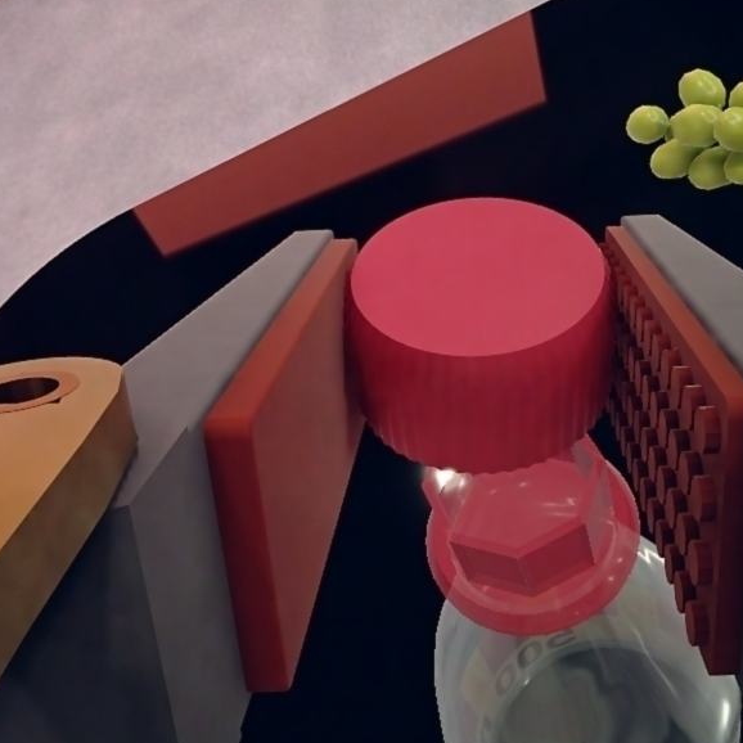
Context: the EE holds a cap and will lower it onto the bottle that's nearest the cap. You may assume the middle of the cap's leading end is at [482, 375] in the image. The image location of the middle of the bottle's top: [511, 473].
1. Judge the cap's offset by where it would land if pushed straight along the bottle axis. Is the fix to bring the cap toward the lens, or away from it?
Toward the lens, 2 mm.
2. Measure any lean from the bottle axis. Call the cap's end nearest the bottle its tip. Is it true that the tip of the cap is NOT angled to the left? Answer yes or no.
no
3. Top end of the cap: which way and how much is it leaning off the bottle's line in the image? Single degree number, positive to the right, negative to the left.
11°
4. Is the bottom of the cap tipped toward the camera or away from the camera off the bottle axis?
toward
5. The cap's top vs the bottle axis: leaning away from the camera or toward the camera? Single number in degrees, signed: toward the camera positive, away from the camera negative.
-5
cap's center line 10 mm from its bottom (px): [479, 311]
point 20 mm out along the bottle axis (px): [482, 385]
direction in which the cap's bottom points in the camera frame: [0.05, 0.70, 0.71]
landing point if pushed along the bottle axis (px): [510, 458]
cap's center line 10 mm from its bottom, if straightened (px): [465, 321]
